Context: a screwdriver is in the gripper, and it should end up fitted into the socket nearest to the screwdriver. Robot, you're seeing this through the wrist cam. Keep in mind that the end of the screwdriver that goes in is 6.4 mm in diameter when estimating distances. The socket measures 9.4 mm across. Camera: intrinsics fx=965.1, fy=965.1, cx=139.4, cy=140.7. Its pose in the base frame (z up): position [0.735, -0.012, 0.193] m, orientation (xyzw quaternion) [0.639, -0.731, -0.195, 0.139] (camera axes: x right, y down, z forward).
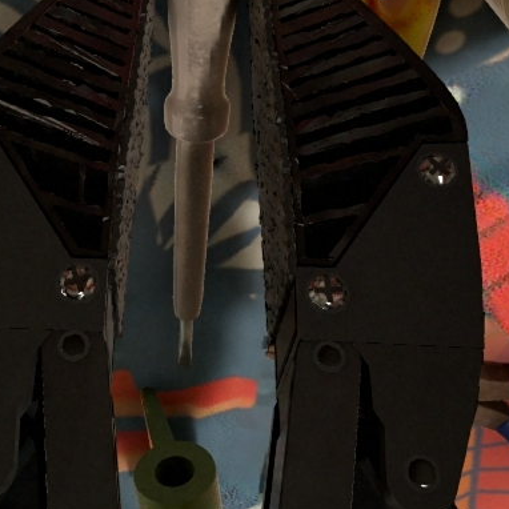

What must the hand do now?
Tilt the screwdriver's tail end 9° left and 3° farther from the camera, pivoting on its leading end. Shift the screwdriver 0.0063 m left and 0.0043 m closer to the camera. Then guide it straight in.

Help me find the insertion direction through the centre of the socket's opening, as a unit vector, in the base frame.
[-1.00, 0.00, 0.00]

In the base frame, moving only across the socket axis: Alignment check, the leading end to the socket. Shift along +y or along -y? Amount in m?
0.0057 m +y

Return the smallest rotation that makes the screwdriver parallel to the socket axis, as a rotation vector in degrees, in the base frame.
[0, 2, 9]

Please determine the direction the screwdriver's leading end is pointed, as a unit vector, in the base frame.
[-0.99, 0.16, -0.03]

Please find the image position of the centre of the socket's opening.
x=174, y=471

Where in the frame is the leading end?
x=184, y=365

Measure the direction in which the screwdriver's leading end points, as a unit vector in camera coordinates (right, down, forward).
[-0.01, 0.87, 0.49]

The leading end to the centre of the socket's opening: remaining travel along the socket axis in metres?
0.0268 m

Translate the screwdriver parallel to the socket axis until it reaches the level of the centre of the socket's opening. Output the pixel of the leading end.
x=198, y=452
